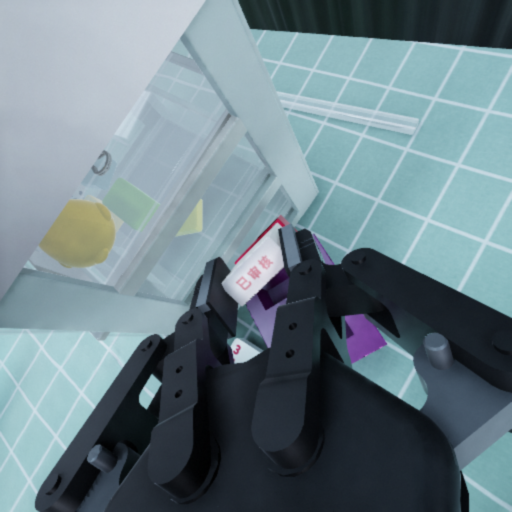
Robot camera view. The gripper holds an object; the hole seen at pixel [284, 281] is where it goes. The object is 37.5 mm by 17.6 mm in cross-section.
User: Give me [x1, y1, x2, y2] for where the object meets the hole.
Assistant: [150, 90, 400, 340]
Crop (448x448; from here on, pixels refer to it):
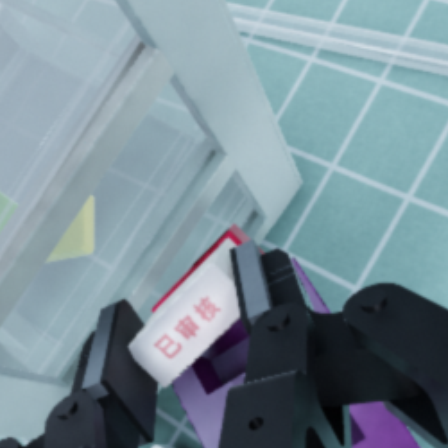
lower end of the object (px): [215, 277]
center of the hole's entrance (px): [240, 343]
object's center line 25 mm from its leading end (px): [206, 293]
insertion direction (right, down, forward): [0.35, 0.24, 0.90]
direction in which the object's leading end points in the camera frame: [0.15, -0.23, 0.96]
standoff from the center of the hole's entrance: 0.84 cm
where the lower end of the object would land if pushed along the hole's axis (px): [222, 283]
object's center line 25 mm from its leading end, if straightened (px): [190, 255]

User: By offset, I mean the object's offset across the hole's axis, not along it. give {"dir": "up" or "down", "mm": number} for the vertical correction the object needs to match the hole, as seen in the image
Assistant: {"dir": "down", "mm": 22.9}

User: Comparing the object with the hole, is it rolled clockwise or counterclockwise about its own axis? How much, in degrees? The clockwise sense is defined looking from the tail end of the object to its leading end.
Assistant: 10.5° counterclockwise

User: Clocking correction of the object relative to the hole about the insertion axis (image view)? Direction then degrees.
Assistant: CW 10.5 deg

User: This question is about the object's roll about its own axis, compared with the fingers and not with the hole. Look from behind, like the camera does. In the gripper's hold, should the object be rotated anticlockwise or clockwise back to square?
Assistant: It should be rotated clockwise by 20.3 degrees.

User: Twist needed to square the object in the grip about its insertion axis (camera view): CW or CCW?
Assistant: CW

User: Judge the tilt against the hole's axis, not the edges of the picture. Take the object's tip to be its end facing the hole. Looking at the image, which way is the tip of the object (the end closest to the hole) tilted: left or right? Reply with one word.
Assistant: left

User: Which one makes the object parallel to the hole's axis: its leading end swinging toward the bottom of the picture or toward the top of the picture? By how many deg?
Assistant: 28.3° down
